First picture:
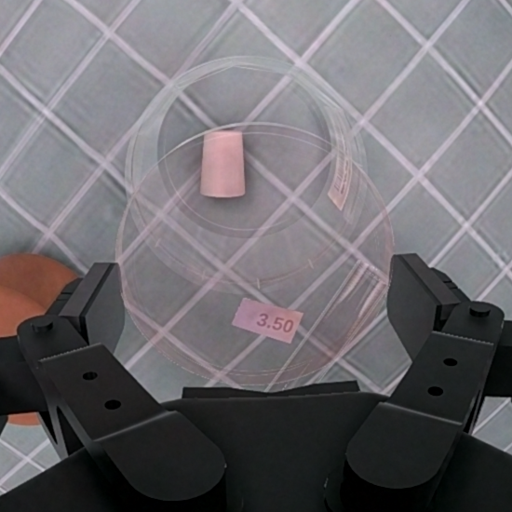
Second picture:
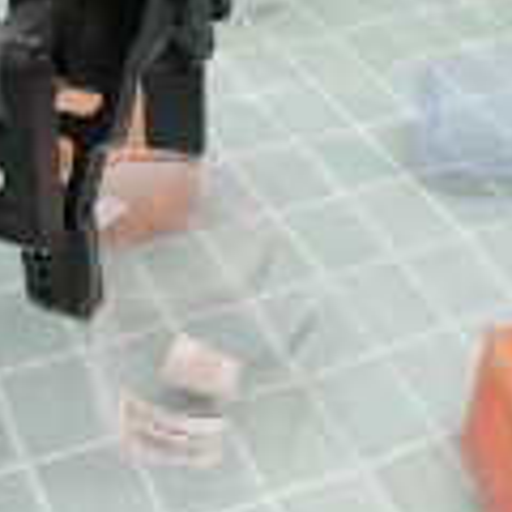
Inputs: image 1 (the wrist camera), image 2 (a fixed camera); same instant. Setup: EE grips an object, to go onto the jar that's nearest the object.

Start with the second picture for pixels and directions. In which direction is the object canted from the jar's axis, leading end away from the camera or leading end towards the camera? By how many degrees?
0.3° away

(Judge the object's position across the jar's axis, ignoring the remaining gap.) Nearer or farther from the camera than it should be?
farther

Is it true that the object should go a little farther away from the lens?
No
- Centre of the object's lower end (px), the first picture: (255, 257)
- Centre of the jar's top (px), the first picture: (246, 180)
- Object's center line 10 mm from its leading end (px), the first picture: (256, 269)
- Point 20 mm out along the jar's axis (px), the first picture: (248, 195)
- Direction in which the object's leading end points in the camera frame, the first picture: [0.04, -0.16, 0.99]
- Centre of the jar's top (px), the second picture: (209, 282)
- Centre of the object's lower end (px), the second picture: (148, 245)
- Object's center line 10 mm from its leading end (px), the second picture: (148, 223)
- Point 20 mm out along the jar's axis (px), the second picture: (211, 237)
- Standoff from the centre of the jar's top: 10 mm
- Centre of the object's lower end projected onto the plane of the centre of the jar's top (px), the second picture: (148, 268)
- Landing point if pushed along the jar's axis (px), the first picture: (254, 245)
